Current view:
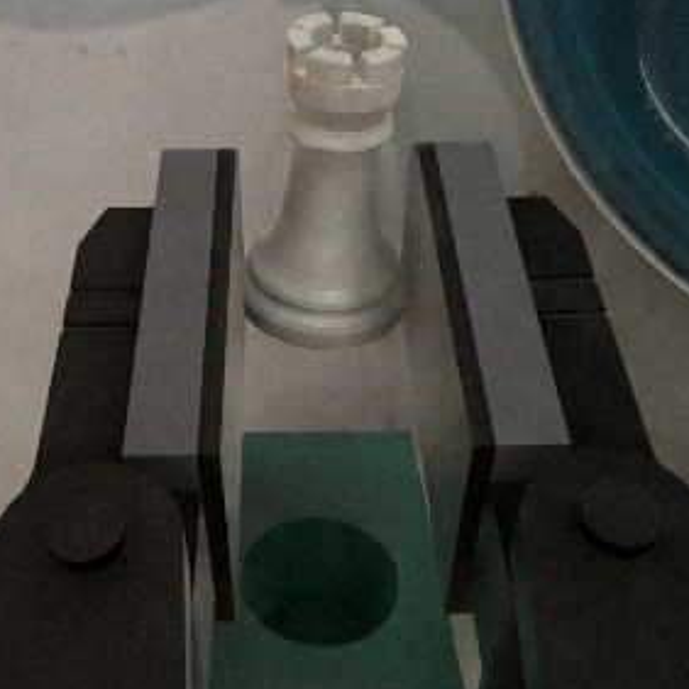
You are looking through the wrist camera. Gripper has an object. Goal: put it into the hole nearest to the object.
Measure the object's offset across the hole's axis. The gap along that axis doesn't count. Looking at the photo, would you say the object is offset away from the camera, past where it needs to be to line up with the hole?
Yes
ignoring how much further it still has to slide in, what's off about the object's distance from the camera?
it's too far
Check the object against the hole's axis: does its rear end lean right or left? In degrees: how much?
1 degree right
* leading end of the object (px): (320, 300)
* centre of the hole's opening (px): (319, 578)
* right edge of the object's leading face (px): (404, 308)
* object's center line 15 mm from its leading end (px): (332, 174)
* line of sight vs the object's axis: 53 degrees
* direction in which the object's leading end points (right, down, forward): [-0.06, 0.78, 0.63]
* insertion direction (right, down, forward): [-0.05, 0.78, 0.62]
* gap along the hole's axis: 0.0349 m
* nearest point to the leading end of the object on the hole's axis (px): (343, 347)
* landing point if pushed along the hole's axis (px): (301, 528)
